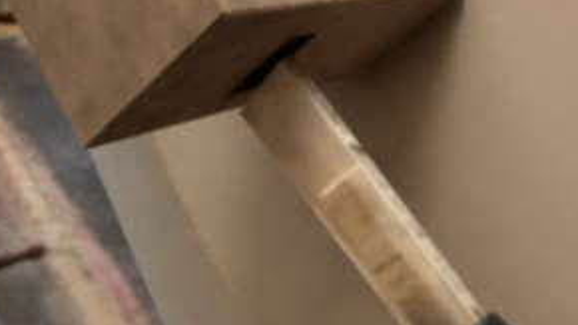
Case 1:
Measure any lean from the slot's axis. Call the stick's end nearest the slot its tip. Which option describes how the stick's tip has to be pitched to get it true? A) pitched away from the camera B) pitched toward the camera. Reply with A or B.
A
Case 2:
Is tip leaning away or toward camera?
toward
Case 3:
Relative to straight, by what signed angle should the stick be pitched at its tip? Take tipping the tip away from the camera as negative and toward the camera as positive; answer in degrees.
-2°
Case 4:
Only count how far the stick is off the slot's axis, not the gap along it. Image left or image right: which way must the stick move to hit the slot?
Image right
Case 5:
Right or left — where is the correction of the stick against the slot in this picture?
Right
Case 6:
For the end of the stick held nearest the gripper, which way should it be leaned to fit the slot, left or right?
left
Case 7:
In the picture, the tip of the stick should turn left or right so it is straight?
right
